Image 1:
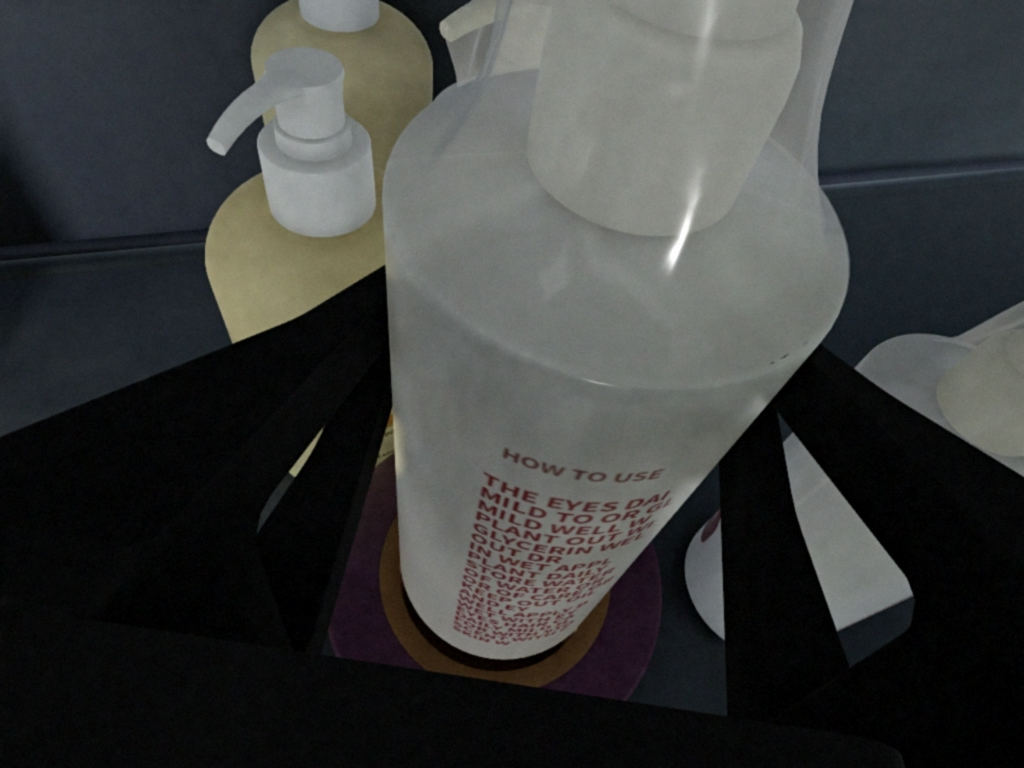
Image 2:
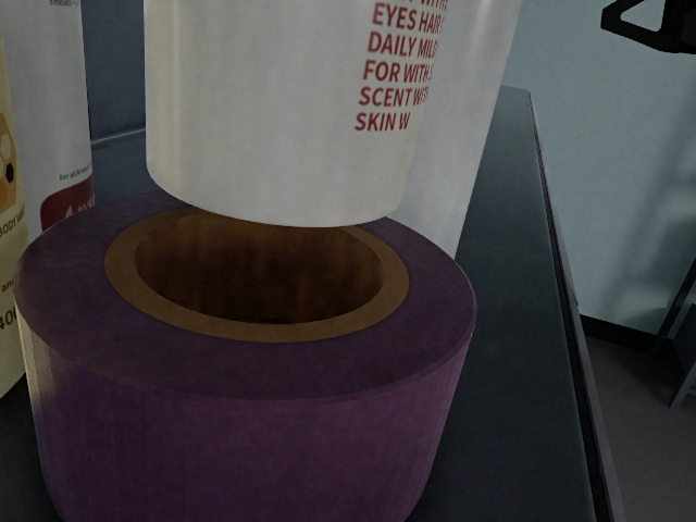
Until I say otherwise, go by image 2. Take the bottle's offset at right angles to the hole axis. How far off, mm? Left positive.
-2.1 mm
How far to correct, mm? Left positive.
2.1 mm
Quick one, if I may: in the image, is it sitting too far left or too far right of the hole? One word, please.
right
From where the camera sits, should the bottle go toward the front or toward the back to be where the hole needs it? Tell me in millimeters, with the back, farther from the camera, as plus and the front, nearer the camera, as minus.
+3.0 mm
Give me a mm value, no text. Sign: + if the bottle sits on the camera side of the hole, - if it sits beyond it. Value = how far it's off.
3.0
